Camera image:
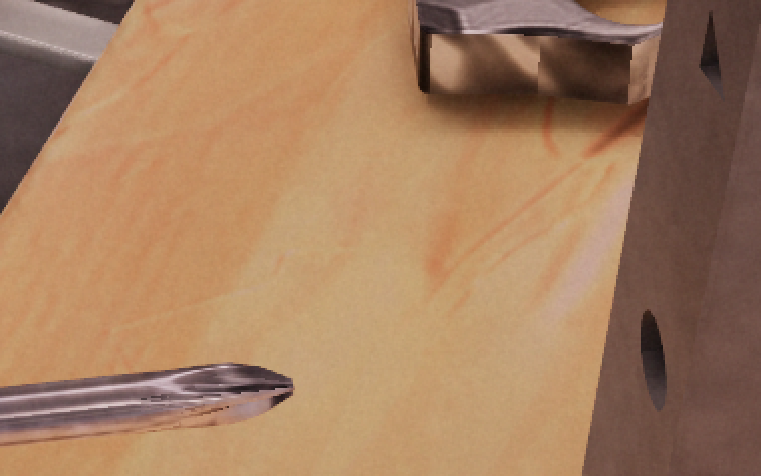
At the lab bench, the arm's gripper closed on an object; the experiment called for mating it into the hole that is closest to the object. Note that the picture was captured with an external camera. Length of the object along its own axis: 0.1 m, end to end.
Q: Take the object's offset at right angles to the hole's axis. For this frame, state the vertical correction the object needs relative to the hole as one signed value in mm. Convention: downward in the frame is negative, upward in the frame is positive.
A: -2.0 mm
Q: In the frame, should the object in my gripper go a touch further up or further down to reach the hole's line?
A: down
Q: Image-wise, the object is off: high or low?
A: High
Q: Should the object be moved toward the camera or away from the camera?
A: away from the camera
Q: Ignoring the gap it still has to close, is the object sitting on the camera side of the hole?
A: Yes
